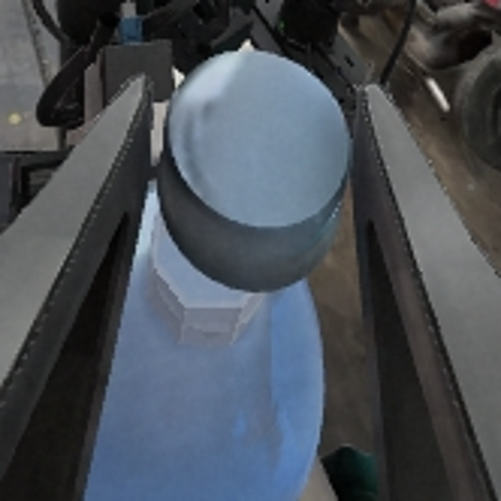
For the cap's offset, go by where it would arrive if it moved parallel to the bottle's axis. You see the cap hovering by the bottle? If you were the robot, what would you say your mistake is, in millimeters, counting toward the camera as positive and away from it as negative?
+4.5 mm
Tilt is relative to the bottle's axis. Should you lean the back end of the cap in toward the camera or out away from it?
away
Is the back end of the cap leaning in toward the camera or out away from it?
toward
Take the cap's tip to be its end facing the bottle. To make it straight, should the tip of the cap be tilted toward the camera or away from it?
The tip should be tilted 7° toward the camera.
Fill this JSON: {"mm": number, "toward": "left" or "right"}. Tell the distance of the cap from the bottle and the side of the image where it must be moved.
{"mm": 3.7, "toward": "left"}
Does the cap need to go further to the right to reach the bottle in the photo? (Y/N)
N
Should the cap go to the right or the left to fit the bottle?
It should go to the left.
